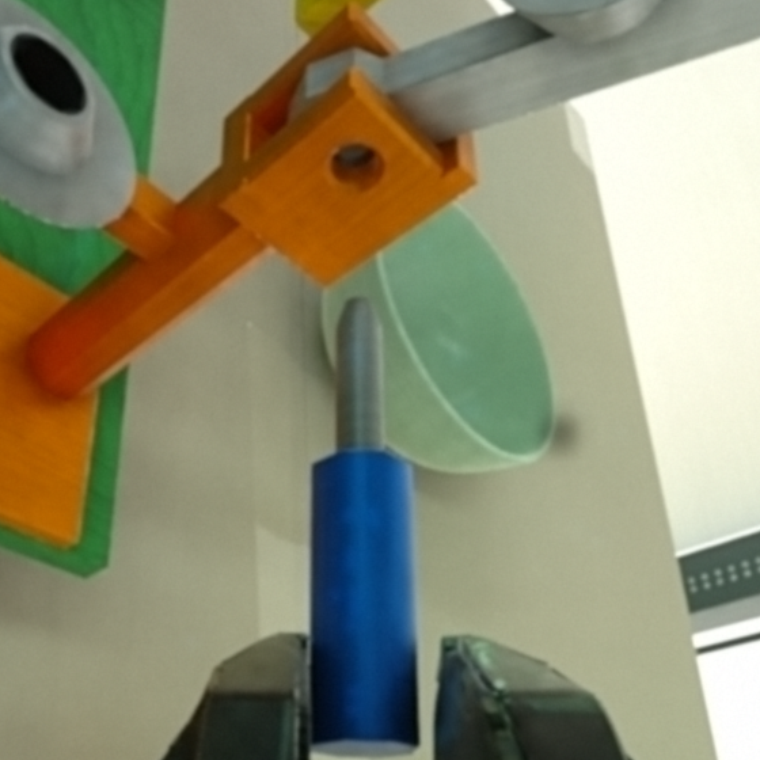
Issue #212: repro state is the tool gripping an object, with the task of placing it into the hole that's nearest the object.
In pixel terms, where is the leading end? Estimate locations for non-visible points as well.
[357, 303]

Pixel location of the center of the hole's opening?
[354, 167]

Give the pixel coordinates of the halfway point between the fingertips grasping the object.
[358, 648]

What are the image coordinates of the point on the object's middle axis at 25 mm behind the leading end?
[359, 475]

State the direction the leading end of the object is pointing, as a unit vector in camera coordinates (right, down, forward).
[0.02, -0.94, 0.33]

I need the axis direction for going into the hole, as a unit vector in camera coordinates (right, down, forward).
[0.03, -0.90, 0.43]

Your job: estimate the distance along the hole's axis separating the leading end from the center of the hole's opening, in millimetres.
18.8 mm

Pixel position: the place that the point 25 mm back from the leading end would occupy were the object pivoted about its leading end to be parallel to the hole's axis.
[360, 465]

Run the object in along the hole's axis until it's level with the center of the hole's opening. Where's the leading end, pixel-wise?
[356, 199]

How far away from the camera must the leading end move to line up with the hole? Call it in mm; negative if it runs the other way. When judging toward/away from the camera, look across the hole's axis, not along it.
-5.3

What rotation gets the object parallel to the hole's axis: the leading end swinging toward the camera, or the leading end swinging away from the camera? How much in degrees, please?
Away, 5.9°

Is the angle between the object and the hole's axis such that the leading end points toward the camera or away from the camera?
Toward
